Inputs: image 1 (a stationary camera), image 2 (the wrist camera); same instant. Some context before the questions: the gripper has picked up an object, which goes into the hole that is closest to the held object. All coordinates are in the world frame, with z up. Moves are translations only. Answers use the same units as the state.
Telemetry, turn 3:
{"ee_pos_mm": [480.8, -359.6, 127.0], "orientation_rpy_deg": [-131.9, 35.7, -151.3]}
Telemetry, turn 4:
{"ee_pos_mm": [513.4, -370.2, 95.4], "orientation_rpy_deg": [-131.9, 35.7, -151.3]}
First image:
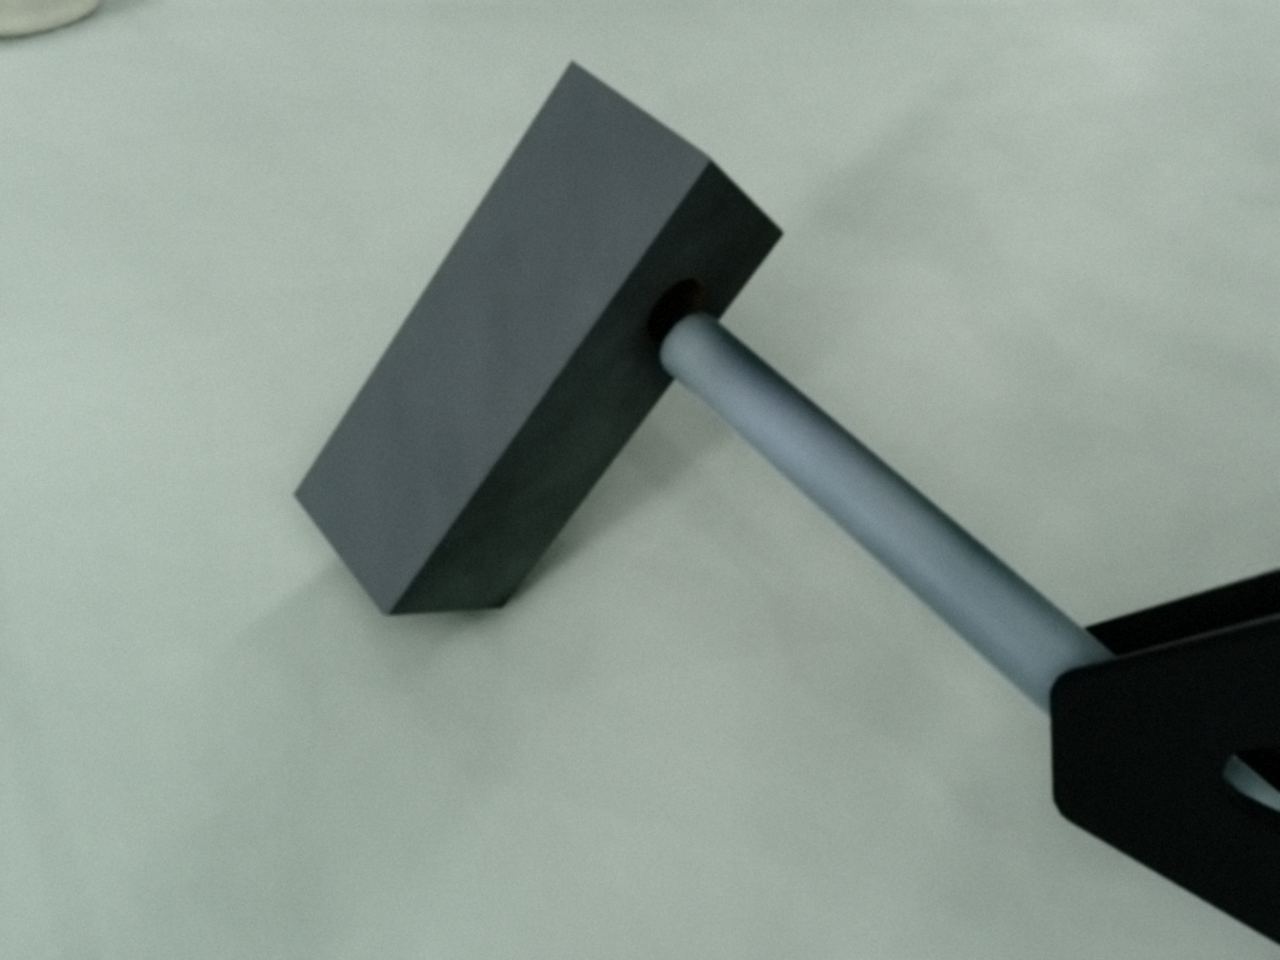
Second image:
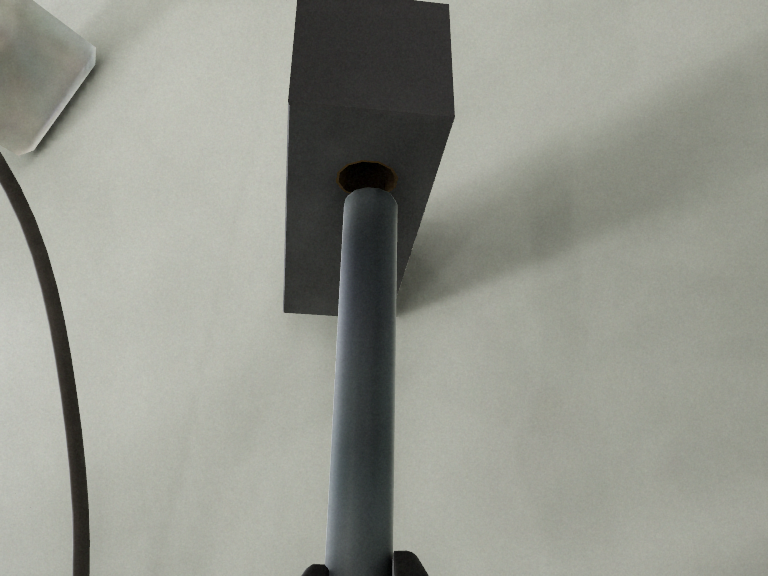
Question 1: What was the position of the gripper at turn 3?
[480.8, -359.6, 127.0]

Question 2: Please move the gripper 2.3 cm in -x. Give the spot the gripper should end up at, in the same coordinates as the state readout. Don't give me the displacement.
[490.4, -370.2, 95.4]
